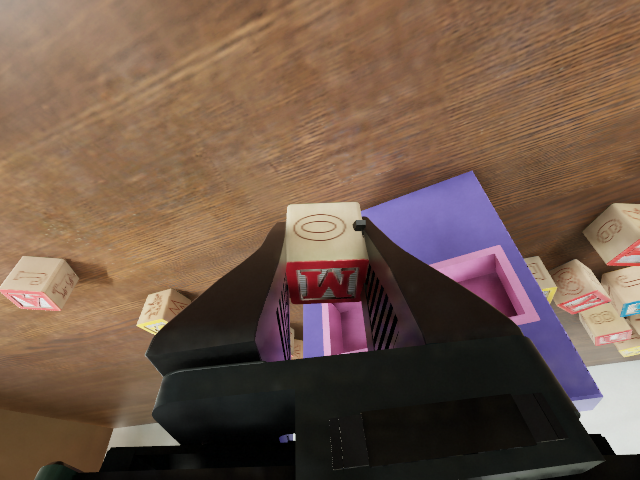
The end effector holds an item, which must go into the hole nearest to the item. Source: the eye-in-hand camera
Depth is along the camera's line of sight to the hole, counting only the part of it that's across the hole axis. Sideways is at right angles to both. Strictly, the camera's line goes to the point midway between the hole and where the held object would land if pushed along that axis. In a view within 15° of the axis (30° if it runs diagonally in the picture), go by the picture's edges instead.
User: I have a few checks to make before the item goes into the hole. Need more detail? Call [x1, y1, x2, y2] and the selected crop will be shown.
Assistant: [210, 180, 450, 420]
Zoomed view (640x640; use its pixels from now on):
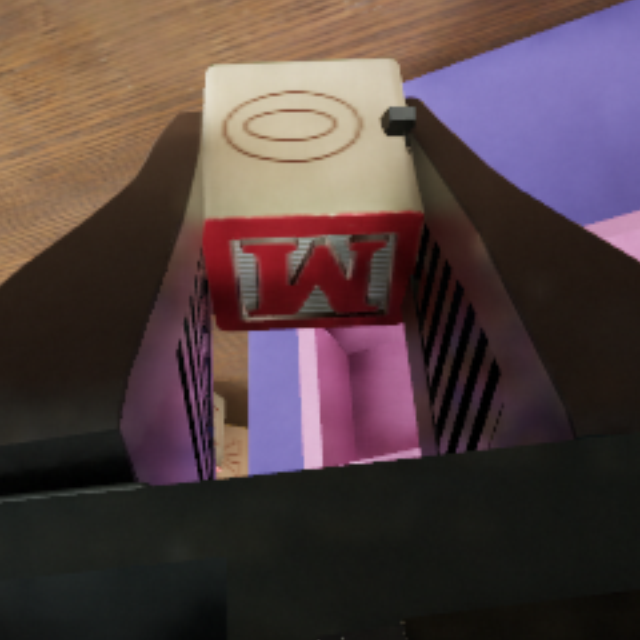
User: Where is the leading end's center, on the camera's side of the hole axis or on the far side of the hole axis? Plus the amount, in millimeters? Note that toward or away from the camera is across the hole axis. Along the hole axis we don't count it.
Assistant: 5 mm to the far side
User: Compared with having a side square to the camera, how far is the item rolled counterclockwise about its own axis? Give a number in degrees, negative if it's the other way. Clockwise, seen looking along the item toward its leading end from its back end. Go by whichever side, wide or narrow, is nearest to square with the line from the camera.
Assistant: 1.9
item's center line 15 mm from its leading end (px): x=307, y=195
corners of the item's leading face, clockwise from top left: x=221, y=185, x=386, y=178, x=406, y=326, x=217, y=333
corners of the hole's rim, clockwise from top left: x=314, y=320, x=456, y=280, x=486, y=433, x=323, y=468
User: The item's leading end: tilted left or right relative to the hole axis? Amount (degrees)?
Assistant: 21.2° left
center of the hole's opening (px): x=392, y=371
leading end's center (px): x=308, y=250
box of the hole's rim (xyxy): [314, 280, 486, 468]
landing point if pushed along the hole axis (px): x=388, y=343
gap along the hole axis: 38 mm
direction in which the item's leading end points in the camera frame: [0.02, 0.65, 0.76]
